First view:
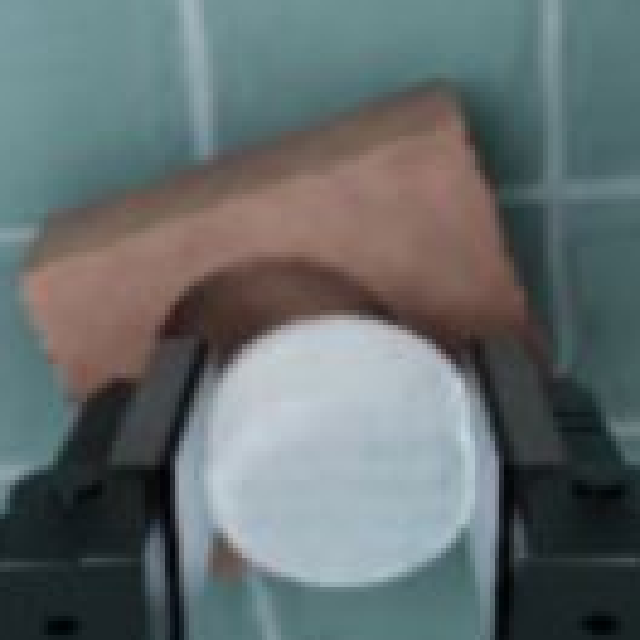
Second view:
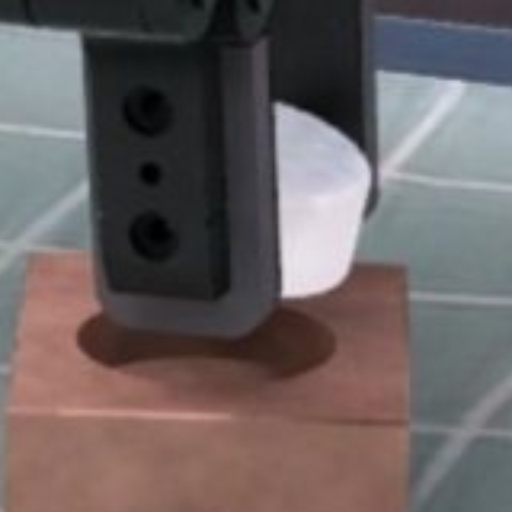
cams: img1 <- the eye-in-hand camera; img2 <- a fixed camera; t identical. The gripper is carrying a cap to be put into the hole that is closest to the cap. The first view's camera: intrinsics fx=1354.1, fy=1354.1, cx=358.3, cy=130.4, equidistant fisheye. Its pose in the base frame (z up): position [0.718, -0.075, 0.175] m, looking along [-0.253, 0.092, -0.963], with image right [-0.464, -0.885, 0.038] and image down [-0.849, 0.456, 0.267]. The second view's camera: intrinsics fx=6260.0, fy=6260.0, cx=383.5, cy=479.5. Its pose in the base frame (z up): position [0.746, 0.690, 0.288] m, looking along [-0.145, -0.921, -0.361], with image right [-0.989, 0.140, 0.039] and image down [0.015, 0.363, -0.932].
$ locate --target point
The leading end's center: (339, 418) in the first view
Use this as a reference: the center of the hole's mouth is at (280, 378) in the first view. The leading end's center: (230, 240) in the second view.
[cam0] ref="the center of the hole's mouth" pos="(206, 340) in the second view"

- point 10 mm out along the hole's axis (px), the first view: (279, 415)
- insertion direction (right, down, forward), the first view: [-0.04, -0.27, 0.96]
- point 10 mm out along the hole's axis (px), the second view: (209, 264)
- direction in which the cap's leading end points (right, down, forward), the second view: [-0.24, 0.87, 0.44]
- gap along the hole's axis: 11 mm
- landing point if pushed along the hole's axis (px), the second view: (227, 322)
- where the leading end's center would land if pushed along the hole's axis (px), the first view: (337, 378)

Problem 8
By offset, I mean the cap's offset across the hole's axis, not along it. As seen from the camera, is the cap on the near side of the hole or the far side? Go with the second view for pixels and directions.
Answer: far

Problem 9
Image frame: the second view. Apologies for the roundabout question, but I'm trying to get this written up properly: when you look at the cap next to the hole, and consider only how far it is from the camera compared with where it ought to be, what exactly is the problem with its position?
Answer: It's too far from the camera

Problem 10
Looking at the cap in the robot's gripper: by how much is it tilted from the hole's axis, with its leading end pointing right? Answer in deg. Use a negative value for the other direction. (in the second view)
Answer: -11.8

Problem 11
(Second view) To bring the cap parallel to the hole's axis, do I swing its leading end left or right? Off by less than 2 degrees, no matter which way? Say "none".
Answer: right

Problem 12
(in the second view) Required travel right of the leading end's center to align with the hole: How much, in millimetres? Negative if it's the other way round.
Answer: -3

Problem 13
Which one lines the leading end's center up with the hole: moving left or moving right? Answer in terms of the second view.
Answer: left

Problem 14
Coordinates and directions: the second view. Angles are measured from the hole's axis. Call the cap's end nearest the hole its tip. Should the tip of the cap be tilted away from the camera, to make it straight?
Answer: No
